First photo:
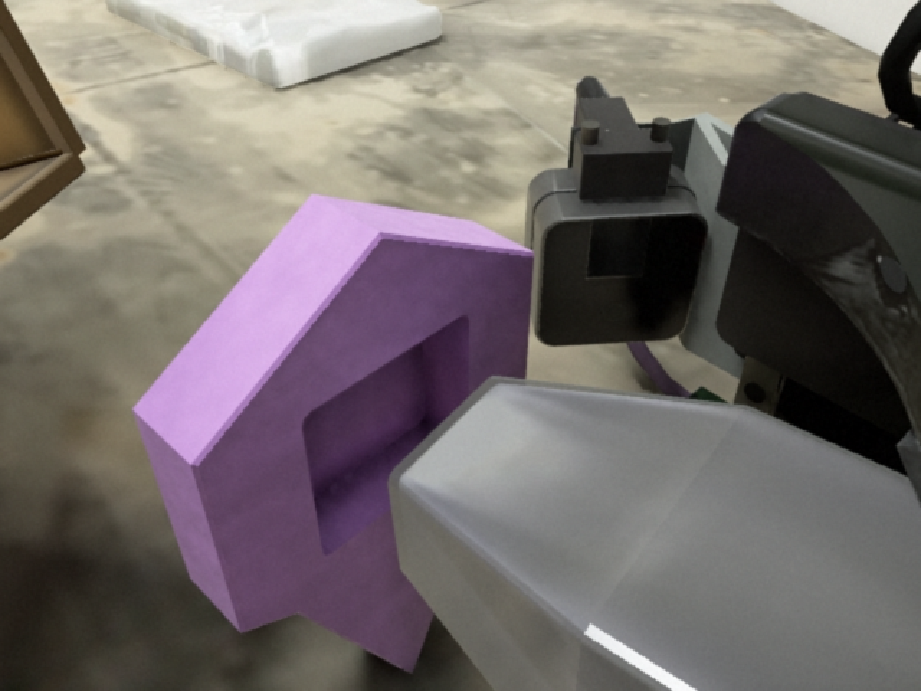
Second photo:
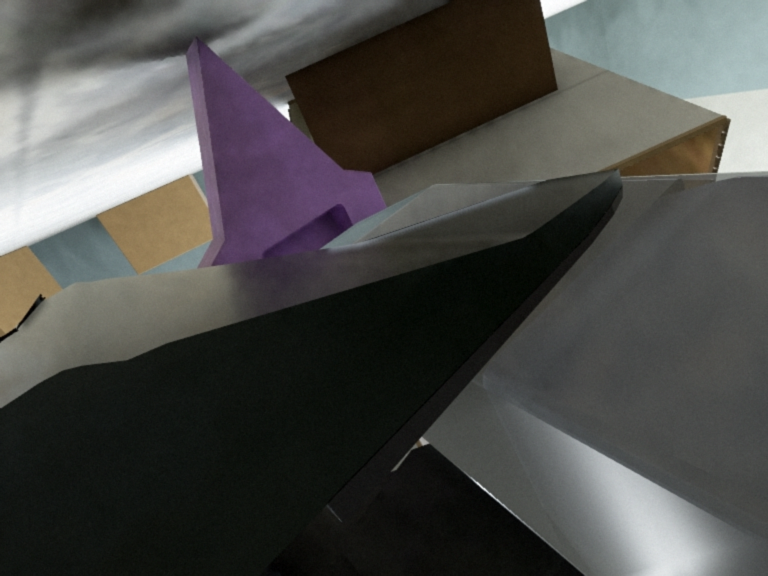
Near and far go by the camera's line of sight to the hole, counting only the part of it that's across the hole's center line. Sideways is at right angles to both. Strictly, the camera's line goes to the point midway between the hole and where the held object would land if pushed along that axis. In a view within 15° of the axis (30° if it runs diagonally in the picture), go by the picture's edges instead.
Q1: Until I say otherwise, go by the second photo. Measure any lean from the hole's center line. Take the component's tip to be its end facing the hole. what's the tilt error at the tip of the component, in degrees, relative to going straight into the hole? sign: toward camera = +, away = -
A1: -4°

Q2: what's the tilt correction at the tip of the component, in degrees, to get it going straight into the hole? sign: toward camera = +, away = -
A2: +4°

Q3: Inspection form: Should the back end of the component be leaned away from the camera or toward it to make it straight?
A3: The back end should be leaned 4° away from the camera.

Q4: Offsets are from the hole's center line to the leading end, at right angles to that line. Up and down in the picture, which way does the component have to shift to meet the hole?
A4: Up

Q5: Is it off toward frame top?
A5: No

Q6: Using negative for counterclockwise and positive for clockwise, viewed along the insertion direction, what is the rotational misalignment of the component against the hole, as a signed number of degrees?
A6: -3°

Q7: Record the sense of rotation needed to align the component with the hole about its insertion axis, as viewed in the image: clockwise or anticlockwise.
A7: clockwise

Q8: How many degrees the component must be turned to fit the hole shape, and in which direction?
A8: 3° clockwise

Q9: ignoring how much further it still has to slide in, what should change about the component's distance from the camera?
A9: make it closer

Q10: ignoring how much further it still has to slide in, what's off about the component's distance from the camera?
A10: it's too far

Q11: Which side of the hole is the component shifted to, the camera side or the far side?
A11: The far side, 1.8 mm.

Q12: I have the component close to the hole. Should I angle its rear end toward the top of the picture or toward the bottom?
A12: Top
